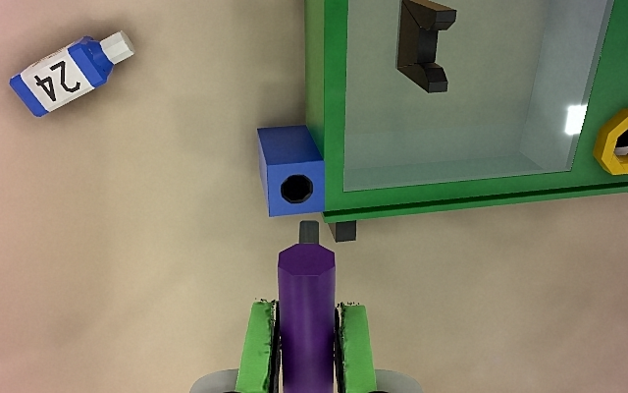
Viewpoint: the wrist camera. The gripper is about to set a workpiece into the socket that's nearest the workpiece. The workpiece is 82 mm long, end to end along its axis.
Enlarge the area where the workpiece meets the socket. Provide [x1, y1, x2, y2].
[230, 170, 360, 300]
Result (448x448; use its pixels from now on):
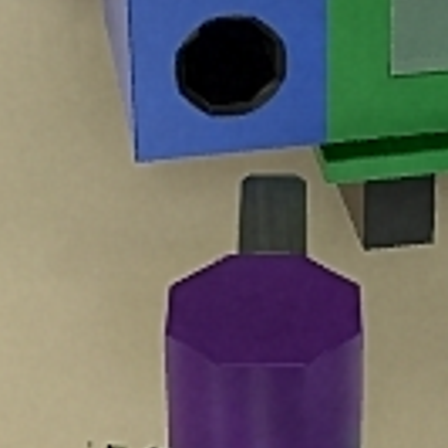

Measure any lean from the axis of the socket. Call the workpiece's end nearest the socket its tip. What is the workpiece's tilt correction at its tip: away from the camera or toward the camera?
The tip needs 4° toward the camera.

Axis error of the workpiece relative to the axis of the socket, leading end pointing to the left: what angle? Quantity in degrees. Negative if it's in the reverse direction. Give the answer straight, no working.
-10

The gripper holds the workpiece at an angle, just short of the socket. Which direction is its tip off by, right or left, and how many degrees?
Right, 10 degrees
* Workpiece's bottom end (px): (273, 195)
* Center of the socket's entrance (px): (231, 66)
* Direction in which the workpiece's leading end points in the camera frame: [0.00, -0.46, 0.89]
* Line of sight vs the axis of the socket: 29°
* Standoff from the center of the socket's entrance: 0.0344 m
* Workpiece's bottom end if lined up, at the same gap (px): (275, 194)
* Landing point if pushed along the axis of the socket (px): (229, 67)
